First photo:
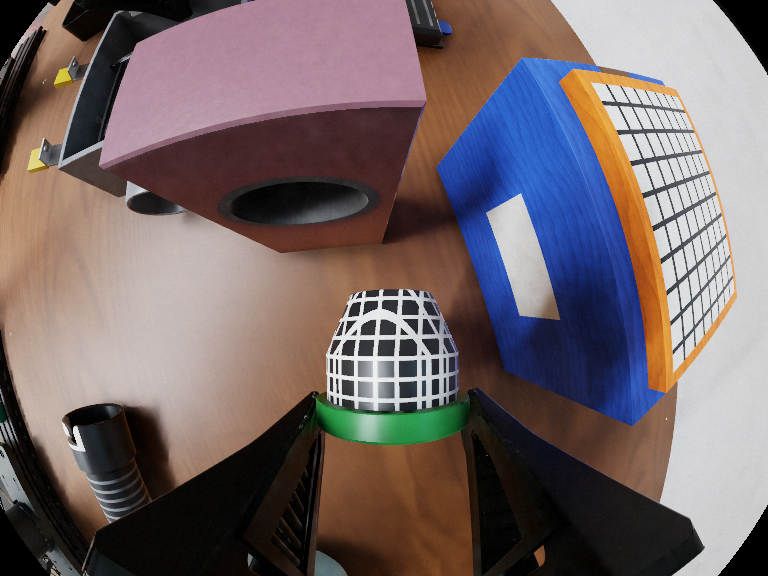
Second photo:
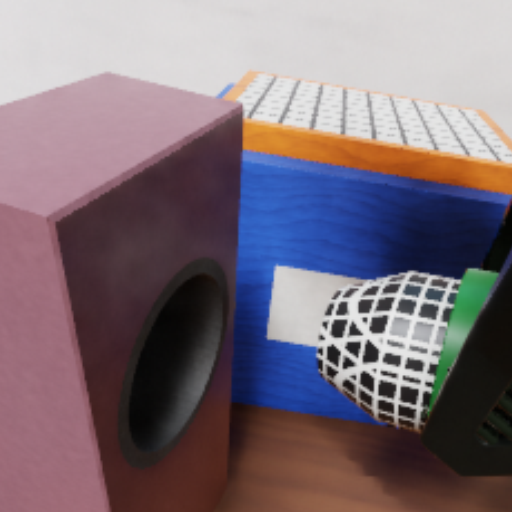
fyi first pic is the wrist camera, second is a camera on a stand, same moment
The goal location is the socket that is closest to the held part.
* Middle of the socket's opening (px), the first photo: (298, 207)
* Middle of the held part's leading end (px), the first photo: (391, 295)
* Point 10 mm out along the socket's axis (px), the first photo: (300, 237)
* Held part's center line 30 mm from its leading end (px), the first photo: (392, 395)
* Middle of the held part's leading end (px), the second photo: (334, 332)
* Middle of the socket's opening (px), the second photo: (182, 363)
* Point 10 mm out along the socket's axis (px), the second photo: (219, 376)
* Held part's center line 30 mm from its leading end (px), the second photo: (448, 359)
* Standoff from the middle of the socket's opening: 30.3 mm
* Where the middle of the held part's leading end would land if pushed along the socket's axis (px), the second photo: (230, 300)
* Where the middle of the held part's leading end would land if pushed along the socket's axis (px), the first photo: (382, 198)

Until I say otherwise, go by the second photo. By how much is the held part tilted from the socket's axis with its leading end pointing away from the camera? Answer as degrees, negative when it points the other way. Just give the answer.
9

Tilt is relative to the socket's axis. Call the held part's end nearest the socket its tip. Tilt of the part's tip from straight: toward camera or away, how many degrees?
Away, 9°

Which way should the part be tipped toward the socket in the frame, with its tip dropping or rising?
rising

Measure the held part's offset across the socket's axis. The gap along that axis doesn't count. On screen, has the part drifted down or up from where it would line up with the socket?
Up

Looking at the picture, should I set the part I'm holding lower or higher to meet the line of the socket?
lower

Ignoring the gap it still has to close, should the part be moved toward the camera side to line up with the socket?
Yes

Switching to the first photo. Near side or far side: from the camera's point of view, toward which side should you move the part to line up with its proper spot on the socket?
Far side

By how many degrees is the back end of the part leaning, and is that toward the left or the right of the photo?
5°, toward the left.

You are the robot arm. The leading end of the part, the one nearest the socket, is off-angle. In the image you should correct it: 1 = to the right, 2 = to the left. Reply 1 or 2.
2
